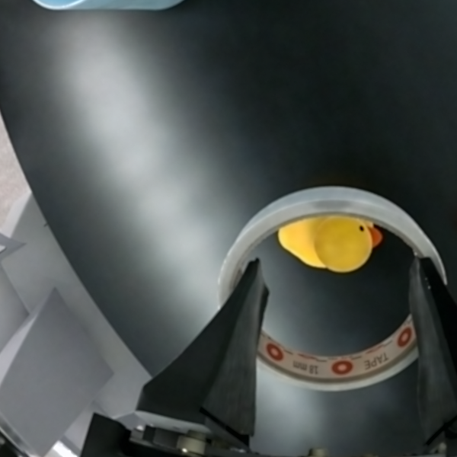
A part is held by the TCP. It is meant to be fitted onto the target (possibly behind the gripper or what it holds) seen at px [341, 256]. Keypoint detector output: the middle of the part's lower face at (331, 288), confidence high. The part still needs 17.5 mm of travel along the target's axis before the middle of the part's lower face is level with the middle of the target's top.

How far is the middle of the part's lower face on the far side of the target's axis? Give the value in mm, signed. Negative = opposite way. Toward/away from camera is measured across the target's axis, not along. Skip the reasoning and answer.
6
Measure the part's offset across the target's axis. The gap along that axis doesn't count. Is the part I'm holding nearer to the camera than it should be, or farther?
It's farther than it should be.
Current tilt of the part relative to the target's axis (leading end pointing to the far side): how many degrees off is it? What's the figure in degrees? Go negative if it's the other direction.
5
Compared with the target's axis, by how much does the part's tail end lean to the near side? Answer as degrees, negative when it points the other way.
5
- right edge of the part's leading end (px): (433, 288)
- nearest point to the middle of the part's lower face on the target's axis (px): (340, 276)
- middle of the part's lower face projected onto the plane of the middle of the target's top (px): (333, 267)
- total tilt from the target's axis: 7 deg
